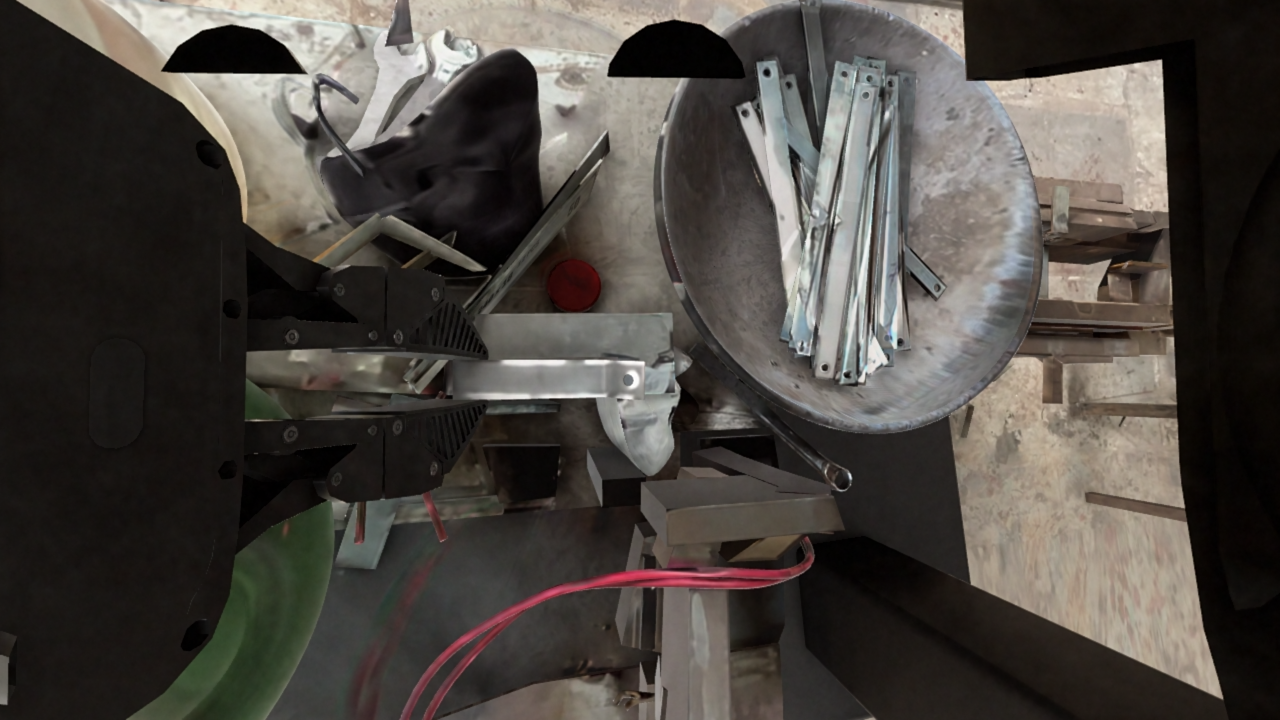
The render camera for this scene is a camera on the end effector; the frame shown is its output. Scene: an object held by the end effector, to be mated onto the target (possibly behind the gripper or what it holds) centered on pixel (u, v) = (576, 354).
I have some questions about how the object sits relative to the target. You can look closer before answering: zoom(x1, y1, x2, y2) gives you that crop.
zoom(360, 130, 810, 580)
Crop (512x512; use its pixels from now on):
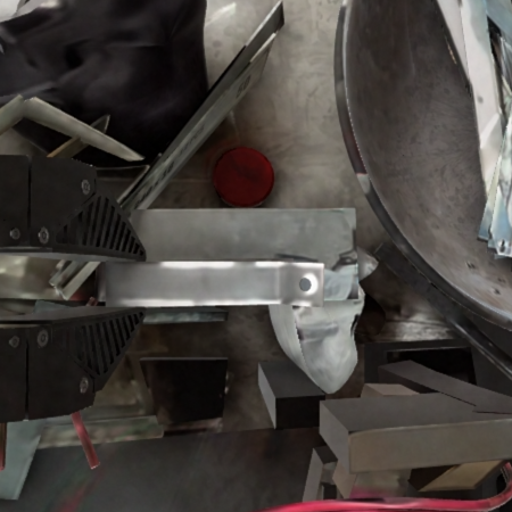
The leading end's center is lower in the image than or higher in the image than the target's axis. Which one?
lower
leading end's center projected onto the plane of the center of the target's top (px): (208, 276)
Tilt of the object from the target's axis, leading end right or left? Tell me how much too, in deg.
left, 10.1°
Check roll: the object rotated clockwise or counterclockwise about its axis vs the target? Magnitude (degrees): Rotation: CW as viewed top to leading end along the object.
clockwise, 1.3°
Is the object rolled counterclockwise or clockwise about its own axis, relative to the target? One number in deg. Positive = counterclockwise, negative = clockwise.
-1.3
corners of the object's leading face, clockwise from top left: (111, 257), (292, 258), (292, 291), (111, 295)
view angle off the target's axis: 6.0°
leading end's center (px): (207, 275)
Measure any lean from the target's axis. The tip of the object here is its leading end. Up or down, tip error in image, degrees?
Up 6.9°
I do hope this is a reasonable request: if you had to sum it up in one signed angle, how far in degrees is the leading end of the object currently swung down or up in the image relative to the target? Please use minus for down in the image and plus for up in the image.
+6.9°
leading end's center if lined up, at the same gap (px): (247, 253)
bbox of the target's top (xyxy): [125, 207, 360, 309]
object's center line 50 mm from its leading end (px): (224, 283)
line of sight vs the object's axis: 8.6°
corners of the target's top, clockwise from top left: (125, 208), (355, 207), (360, 299), (126, 309)
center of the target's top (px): (246, 255)
